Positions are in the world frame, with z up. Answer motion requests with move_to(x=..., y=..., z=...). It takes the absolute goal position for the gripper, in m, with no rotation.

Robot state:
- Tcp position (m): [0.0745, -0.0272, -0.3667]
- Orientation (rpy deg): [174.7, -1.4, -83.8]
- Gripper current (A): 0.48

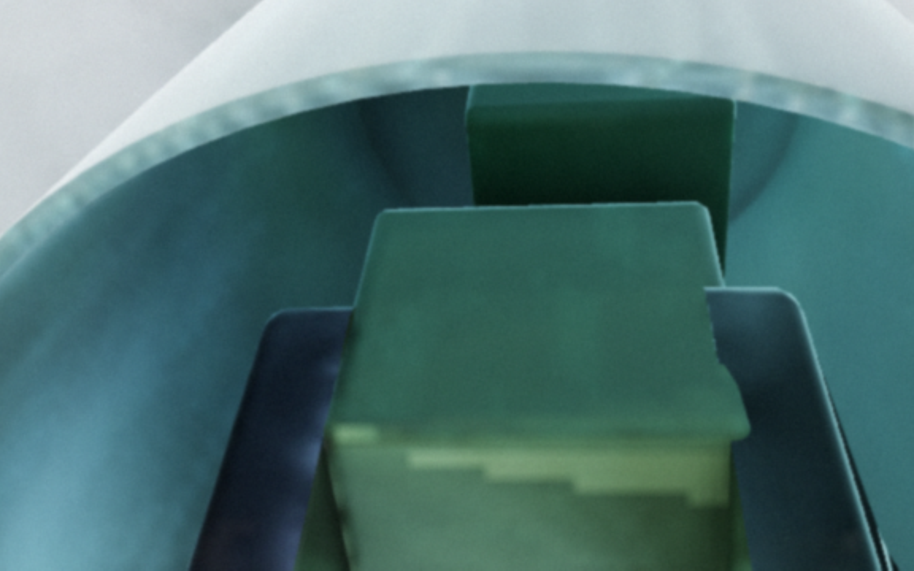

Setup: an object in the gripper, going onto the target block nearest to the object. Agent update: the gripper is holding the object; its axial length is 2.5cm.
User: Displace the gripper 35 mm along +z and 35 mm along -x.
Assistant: move_to(x=0.0395, y=-0.0272, z=-0.3317)
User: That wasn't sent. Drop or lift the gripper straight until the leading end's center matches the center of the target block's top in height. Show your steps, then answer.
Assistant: Now at [0.0745, -0.0272, -0.3667]
Move by [0.0000, 0.0000, -0.0210]
x: 0.0745 + 0.0000 = 0.0745
y: -0.0272 + 0.0000 = -0.0272
z: -0.3667 - 0.0210 = -0.3877
Answer: move_to(x=0.0745, y=-0.0272, z=-0.3877)
